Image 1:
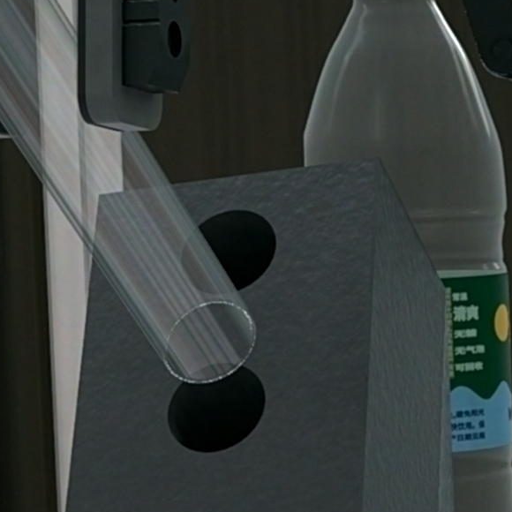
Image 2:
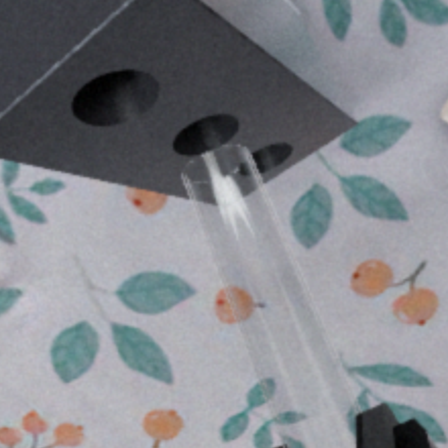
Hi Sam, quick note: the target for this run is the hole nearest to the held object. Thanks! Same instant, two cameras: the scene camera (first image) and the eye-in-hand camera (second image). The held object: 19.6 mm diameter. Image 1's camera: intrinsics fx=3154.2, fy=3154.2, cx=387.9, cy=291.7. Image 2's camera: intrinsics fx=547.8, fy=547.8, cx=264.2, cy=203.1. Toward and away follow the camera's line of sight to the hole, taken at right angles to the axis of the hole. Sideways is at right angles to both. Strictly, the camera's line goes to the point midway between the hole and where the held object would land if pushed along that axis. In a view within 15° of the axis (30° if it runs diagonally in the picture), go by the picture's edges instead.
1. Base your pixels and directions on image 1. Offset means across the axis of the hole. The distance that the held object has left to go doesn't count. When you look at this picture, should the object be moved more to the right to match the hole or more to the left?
left
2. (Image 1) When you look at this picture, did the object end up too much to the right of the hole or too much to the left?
right
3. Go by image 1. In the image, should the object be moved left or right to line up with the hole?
Left
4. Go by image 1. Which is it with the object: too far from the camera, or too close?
Too far from the camera, 4.8 mm.
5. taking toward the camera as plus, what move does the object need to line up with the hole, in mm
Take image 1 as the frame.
+4.8 mm
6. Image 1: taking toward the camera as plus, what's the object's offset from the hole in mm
-4.8 mm
